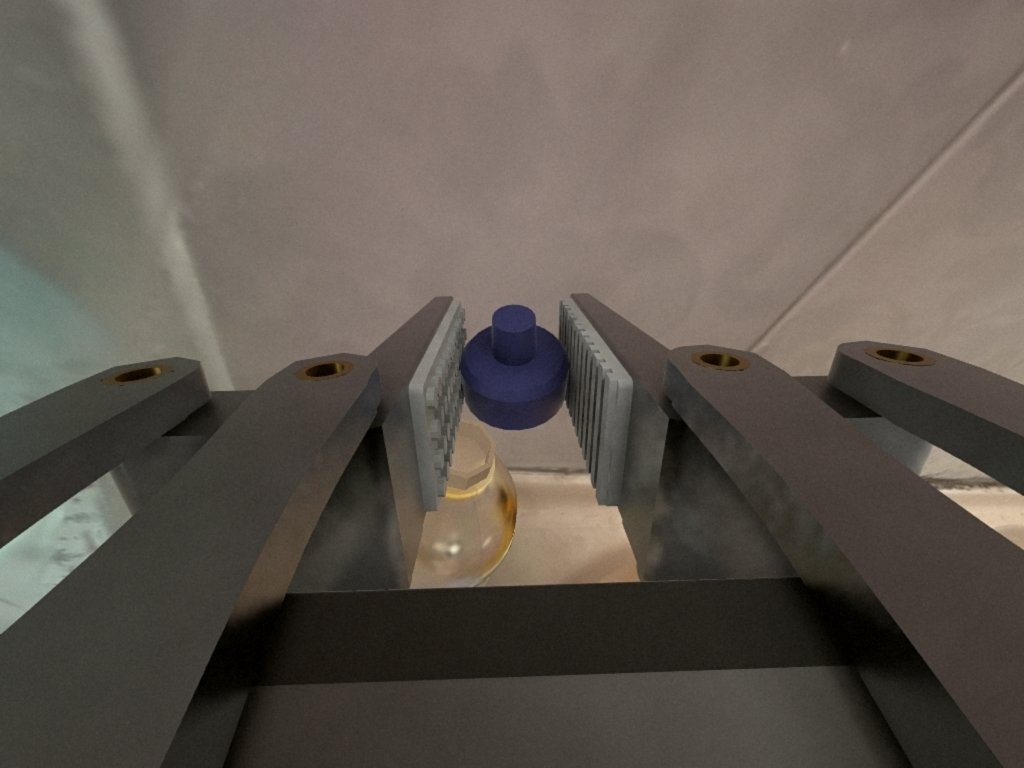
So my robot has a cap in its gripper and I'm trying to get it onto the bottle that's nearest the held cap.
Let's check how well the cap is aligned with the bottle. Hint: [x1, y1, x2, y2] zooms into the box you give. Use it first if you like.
[350, 270, 600, 520]
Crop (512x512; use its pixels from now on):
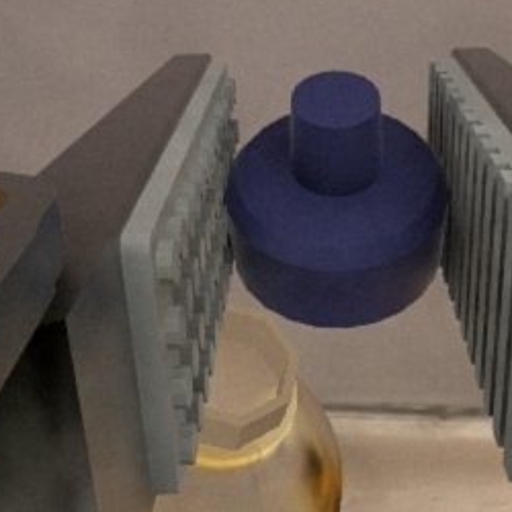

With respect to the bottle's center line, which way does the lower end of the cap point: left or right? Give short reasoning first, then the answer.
Lower end at [337, 242]
20 mm back along its center line: [335, 113]
If it were straight, that would be at [387, 117]
The difference has a component of 50.2 px left
At about 9.81 px/mm, that's 50.2 / 9.81 = 5.1 mm
Its top leans asin(5.1 / 20) = 15° that way, so its lower end points right
So: right

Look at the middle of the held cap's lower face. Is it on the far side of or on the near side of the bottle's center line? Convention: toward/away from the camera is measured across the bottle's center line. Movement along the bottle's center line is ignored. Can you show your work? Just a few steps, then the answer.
Lower end at [337, 242], bottle at [230, 360]
Gap along the axis ≈ 22.8 mm
Pushed straight on, it lands at [294, 347]
Its miss has a component of 33.0 px to the far side
Scale that way ≈ 6.06 px/mm
Offset = 33.0 / 6.06 = 5.4 mm
So: far side

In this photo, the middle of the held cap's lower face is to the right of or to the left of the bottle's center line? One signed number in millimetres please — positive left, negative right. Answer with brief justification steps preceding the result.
Lower end at [337, 242], bottle at [230, 360]
Gap along the axis ≈ 22.8 mm
Pushed straight on, it lands at [294, 347]
Its miss has a component of 56.8 px right
Scale that way ≈ 7.3 px/mm
Offset = 56.8 / 7.3 = 7.8 mm
So: -7.8

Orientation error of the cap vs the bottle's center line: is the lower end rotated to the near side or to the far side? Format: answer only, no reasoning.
far side

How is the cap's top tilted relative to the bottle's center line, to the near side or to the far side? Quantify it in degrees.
near side, 4°

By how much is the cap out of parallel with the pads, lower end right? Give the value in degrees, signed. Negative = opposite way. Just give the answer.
0
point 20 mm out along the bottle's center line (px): [258, 267]
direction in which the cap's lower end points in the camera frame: [0.01, 0.66, 0.75]
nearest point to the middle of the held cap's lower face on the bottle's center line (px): [263, 252]
